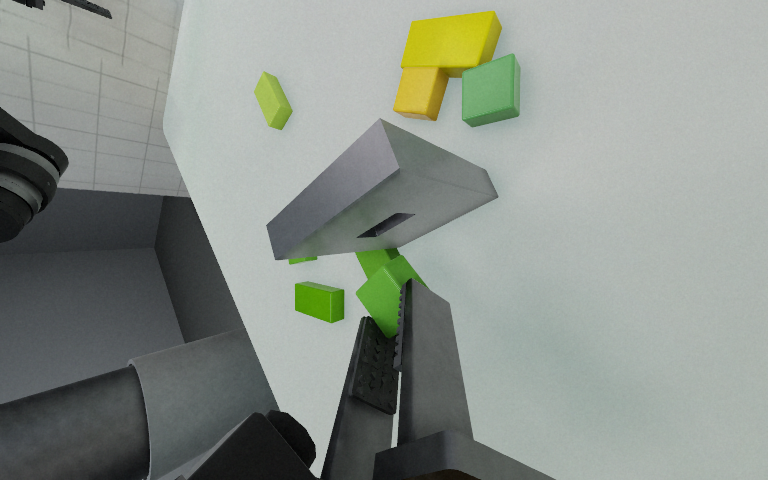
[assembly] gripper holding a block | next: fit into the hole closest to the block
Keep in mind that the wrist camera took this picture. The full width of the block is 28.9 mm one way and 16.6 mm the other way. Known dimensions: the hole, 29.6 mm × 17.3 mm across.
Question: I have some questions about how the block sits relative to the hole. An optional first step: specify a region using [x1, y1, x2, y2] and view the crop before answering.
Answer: [260, 180, 450, 370]
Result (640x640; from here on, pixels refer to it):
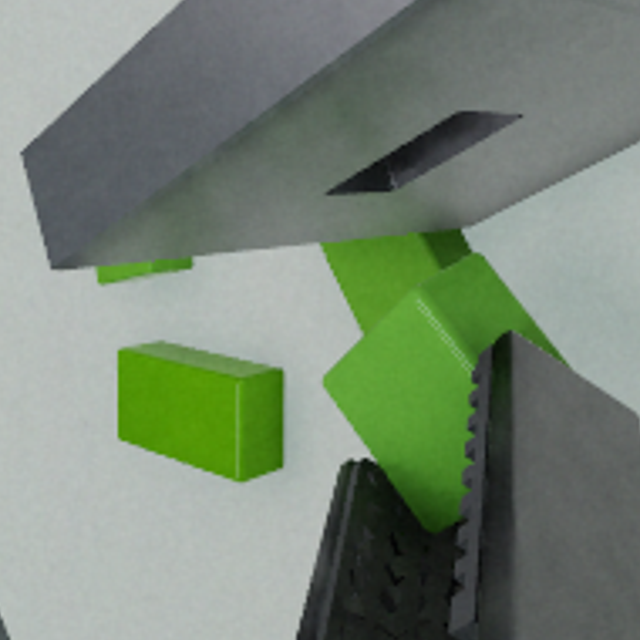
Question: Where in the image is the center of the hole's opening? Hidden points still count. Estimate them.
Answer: (422, 155)
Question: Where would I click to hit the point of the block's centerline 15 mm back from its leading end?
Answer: (457, 396)
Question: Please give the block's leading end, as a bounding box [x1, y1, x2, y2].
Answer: [314, 246, 481, 381]
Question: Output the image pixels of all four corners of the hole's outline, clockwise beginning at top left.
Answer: (320, 195), (459, 110), (527, 114), (392, 191)
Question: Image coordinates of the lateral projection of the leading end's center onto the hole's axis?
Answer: (470, 287)
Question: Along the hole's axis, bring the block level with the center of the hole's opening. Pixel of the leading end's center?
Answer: (351, 183)
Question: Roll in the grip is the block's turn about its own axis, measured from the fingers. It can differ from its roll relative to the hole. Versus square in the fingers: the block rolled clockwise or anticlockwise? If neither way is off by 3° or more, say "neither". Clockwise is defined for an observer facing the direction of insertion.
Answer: Anticlockwise
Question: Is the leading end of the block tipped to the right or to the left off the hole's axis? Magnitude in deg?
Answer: Left, 18°
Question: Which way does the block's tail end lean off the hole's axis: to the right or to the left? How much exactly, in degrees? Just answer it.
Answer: Right, 18°
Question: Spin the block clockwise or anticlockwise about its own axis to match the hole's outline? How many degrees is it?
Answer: Clockwise, 7°
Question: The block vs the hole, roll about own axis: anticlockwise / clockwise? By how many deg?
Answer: Anticlockwise, 7°
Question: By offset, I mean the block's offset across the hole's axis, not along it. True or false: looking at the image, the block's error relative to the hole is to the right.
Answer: False
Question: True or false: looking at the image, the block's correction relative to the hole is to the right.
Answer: True
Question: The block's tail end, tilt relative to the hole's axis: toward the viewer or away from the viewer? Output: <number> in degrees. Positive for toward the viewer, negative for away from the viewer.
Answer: 0
